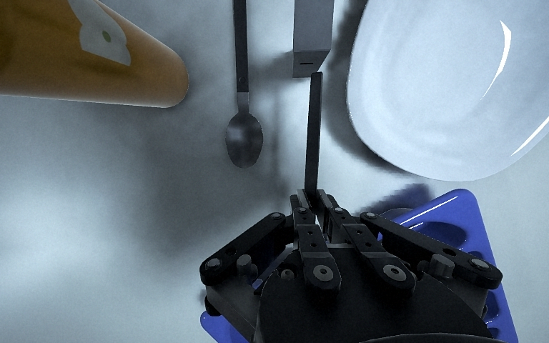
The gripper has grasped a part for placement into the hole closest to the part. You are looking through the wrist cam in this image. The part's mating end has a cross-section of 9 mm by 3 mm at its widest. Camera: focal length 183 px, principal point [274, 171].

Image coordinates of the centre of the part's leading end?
[317, 72]
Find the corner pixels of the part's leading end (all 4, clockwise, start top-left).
[310, 72], [322, 71], [323, 71], [312, 73]
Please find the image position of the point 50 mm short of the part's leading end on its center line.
[313, 140]
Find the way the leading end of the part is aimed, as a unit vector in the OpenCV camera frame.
[0.00, -0.96, -0.28]
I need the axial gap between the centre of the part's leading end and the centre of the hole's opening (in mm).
6.7 mm
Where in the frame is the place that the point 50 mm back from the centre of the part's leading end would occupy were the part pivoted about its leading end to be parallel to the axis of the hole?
[313, 140]
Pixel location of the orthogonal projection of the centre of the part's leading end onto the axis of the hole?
[306, 73]
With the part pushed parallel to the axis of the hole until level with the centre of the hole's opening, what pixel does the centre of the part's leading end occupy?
[317, 61]
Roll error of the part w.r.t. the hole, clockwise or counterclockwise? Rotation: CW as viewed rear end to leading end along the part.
counterclockwise
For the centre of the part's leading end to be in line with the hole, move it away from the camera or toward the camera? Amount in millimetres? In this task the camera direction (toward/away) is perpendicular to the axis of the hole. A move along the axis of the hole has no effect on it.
Unclear from this view: probably between 1.0 mm toward and 12.0 mm away. I'd look again from closer, or from another side.
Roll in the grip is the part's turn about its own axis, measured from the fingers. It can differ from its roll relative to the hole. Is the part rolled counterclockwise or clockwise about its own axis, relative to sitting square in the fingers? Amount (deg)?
Can't tell exactly from this view: somewhere between 27° counterclockwise and 65° counterclockwise. I'd look again from closer, or from another side.
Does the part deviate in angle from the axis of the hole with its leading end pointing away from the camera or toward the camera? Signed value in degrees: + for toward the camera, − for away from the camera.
-1
